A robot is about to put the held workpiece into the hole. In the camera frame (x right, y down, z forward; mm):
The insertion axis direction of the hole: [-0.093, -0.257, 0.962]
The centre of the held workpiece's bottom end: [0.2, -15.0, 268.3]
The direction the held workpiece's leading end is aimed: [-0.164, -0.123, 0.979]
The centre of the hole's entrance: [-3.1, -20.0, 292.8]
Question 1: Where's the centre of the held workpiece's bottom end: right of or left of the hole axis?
Right
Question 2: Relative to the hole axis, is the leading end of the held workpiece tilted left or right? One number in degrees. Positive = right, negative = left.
-4.2
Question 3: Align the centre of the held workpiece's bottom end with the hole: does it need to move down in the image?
Yes
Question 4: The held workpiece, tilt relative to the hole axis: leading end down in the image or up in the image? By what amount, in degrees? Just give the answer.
Down, 7.7 degrees
